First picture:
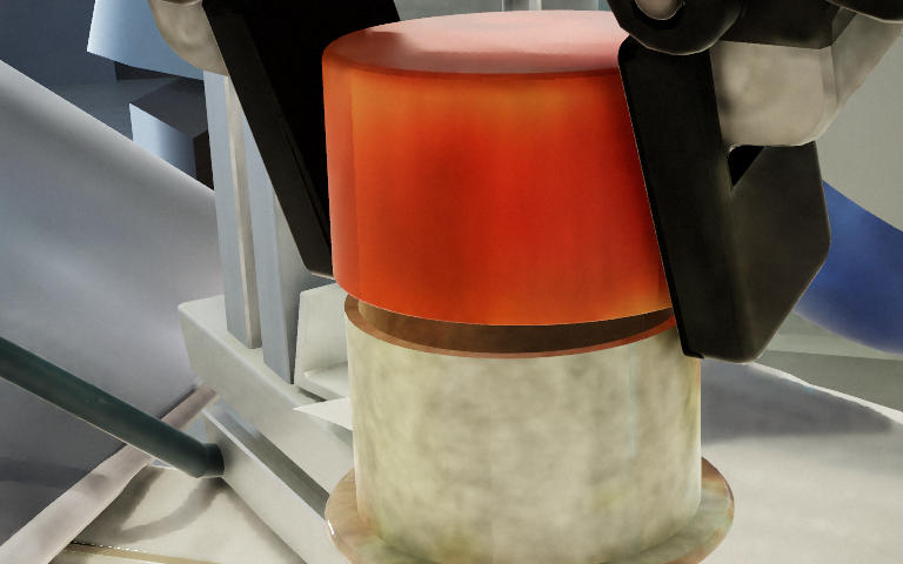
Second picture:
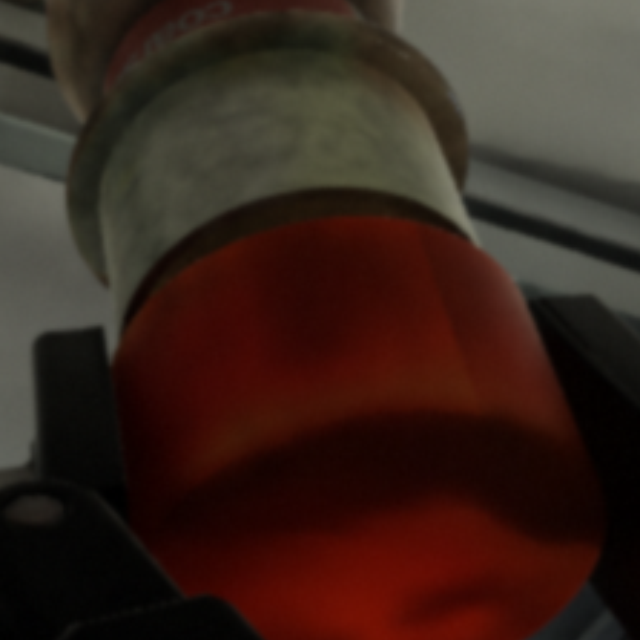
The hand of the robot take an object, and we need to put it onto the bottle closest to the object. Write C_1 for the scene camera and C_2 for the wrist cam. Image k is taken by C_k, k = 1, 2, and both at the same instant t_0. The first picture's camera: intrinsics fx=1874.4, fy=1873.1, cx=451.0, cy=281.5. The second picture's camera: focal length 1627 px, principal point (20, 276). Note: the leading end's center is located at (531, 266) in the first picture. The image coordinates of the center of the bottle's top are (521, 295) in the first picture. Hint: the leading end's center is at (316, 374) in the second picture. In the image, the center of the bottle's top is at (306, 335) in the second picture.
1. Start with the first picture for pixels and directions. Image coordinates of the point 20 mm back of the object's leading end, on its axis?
(527, 82)

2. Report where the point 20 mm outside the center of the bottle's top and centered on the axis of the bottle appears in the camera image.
(515, 112)

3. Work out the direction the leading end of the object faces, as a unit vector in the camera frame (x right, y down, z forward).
[0.03, 0.96, 0.28]

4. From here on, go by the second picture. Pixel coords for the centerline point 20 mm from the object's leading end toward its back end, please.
(359, 532)

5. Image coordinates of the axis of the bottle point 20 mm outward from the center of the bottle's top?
(346, 486)

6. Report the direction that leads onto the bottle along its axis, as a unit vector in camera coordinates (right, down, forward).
[-0.05, -0.66, 0.75]

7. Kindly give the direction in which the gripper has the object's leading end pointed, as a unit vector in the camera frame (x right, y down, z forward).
[-0.06, -0.68, 0.73]

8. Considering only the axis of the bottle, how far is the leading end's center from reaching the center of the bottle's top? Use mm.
2.2 mm

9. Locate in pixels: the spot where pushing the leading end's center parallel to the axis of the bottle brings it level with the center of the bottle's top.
(312, 358)

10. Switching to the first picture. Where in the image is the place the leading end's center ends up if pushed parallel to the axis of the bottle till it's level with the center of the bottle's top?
(532, 285)

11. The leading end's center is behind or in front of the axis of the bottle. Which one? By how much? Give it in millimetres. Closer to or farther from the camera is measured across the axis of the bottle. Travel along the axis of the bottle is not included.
behind, 3.3 mm

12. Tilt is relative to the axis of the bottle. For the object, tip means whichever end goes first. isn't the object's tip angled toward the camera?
yes

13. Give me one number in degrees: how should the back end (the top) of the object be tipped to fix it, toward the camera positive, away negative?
+2°

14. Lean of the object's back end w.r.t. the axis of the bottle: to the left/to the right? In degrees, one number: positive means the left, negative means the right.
-1
